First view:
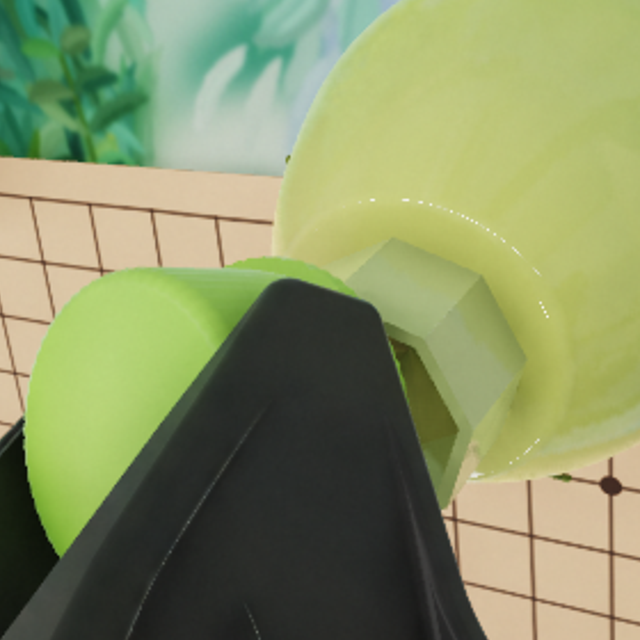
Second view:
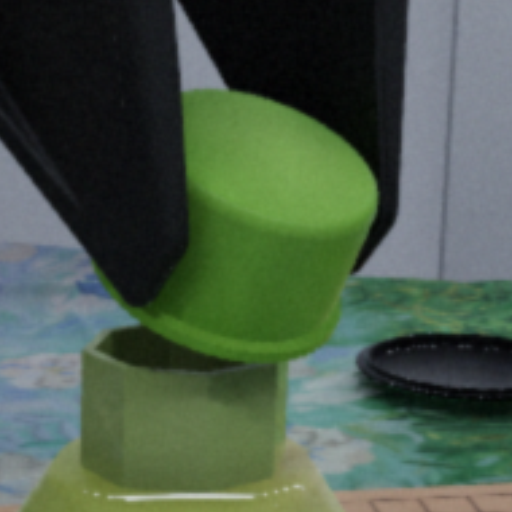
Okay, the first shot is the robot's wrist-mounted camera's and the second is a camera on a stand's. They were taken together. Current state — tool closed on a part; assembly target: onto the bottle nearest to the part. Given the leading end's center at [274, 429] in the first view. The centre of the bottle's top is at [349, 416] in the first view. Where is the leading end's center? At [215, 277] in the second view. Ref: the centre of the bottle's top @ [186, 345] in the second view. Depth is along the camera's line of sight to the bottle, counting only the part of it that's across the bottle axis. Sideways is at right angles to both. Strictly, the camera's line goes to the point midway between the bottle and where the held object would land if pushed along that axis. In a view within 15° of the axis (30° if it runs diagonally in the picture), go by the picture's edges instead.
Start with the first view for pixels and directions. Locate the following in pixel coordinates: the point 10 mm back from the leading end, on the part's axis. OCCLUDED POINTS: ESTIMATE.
[200, 436]
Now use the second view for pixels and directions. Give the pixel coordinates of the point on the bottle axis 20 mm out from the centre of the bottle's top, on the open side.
[191, 193]
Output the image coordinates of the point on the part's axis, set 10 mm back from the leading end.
[241, 213]
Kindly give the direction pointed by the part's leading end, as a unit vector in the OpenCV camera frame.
[-0.37, 0.79, 0.49]
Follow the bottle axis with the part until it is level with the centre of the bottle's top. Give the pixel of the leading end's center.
[213, 352]
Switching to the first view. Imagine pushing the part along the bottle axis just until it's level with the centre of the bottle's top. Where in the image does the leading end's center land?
[320, 381]
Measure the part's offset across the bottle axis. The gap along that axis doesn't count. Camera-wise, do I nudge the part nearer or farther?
farther
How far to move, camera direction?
0.7 mm away from the camera.
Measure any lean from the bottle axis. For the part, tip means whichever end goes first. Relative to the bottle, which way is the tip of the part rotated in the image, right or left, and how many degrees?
Right, 25.5 degrees
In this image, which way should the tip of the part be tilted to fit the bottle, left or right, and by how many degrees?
Left, 25.5 degrees
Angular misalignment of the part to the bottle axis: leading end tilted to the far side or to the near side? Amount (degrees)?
8.8 deg to the far side
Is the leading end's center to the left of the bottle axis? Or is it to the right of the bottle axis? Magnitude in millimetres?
4.5 mm left
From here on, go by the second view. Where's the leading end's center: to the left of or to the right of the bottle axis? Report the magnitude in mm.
3.4 mm right
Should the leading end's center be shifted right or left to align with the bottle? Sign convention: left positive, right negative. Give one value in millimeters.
3.4
